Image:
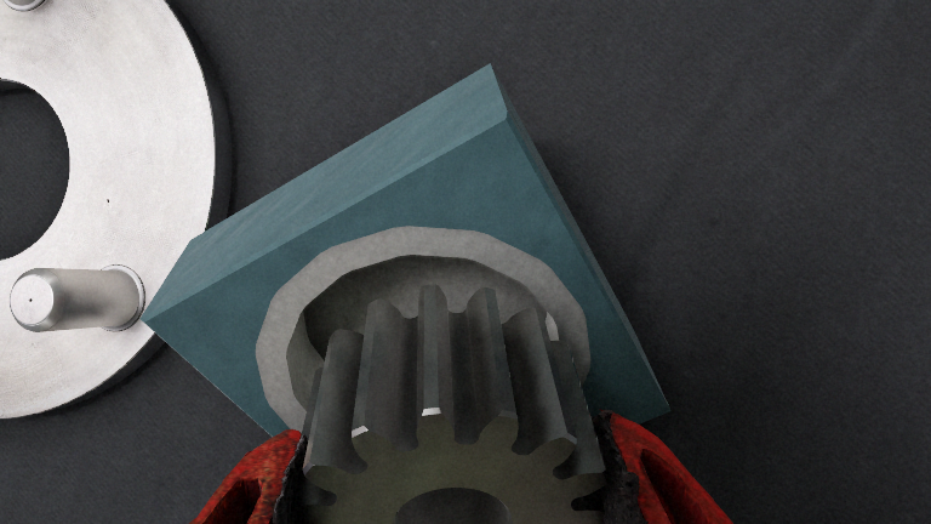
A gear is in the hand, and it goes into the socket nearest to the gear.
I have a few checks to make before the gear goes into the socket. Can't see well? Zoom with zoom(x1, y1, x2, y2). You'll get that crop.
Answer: zoom(200, 34, 690, 524)
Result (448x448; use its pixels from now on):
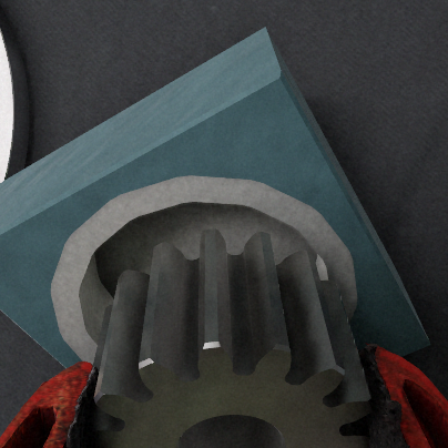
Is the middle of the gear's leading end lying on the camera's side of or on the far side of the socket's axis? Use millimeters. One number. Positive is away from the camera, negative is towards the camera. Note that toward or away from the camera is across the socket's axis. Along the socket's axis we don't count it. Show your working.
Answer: Leading end at (225, 324), socket at (207, 307)
Gap along the axis ≈ 4.0 mm
Pushed straight in, it lands at (224, 308)
Its miss has a component of 1.3 px away from the camera
Scale that way ≈ 4.02 px/mm
Offset = 1.3 / 4.02 = 0.3 mm
Final answer: 0.3
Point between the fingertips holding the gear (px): (229, 387)
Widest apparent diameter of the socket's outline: 249 px
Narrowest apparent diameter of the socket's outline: 188 px
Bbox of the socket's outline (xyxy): [80, 202, 329, 391]
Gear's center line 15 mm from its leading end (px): (228, 391)
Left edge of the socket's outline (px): (80, 312)
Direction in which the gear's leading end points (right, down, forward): [-0.06, -0.54, 0.84]
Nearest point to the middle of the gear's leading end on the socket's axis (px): (207, 323)
